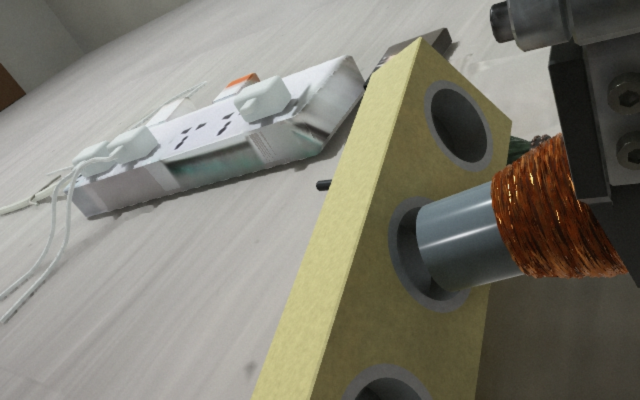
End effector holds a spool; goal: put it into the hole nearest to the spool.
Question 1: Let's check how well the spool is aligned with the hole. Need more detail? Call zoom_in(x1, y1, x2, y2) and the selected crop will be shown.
zoom_in(320, 90, 630, 400)
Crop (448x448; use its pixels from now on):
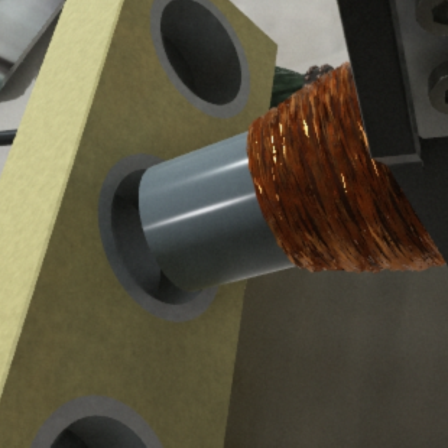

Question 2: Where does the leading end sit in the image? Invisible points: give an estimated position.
[175, 227]

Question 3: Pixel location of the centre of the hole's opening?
[162, 235]

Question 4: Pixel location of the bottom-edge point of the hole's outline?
[188, 302]

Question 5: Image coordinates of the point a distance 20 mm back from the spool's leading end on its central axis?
[274, 197]

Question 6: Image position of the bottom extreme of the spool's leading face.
[196, 290]

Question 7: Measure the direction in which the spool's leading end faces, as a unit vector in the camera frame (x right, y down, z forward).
[-0.74, 0.32, 0.59]

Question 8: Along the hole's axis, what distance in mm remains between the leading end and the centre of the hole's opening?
3.7 mm

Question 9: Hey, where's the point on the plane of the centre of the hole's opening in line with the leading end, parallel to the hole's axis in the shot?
[161, 232]

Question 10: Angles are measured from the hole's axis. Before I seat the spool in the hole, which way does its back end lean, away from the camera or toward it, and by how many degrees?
Away from the camera, by 13 degrees.

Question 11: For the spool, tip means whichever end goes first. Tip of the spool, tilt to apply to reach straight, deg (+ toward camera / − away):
-13°

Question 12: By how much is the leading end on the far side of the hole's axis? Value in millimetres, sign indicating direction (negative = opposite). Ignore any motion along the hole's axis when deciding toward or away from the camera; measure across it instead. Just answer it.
-0.2
